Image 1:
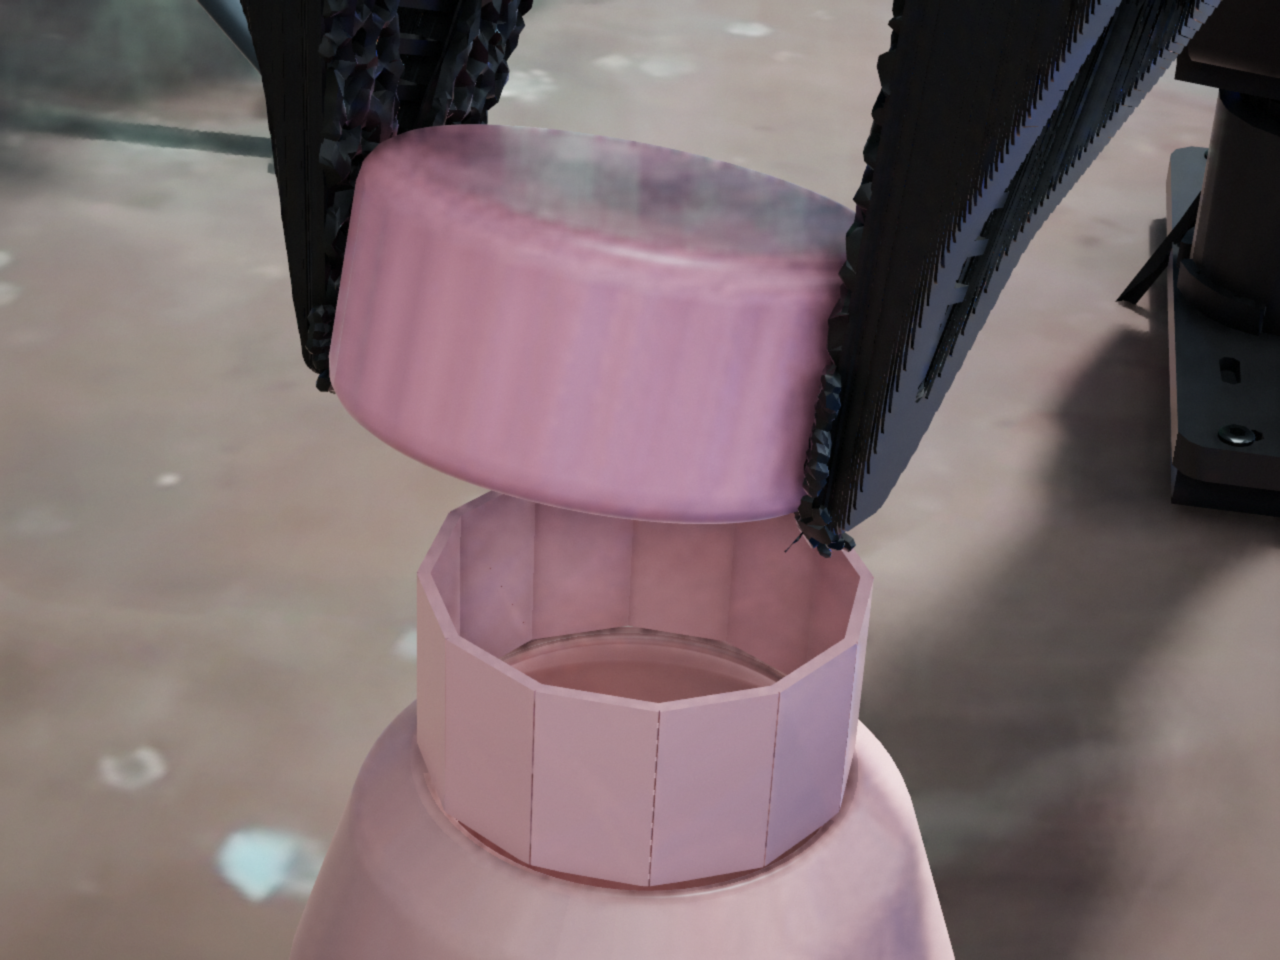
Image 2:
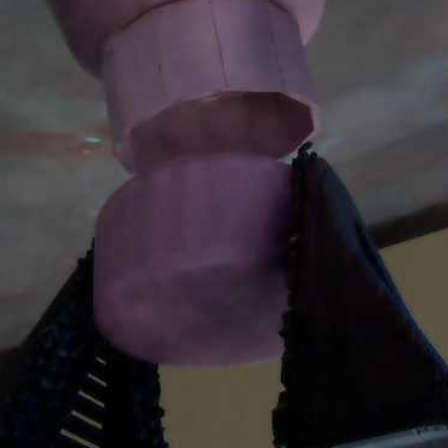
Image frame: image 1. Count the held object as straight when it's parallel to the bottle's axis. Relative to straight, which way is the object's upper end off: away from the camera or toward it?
Its upper end is off away from the camera.
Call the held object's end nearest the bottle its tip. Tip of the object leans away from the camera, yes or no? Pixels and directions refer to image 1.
No
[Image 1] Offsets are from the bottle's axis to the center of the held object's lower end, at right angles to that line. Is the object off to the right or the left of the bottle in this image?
The left
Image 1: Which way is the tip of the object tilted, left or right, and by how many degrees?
Left, 8.0 degrees
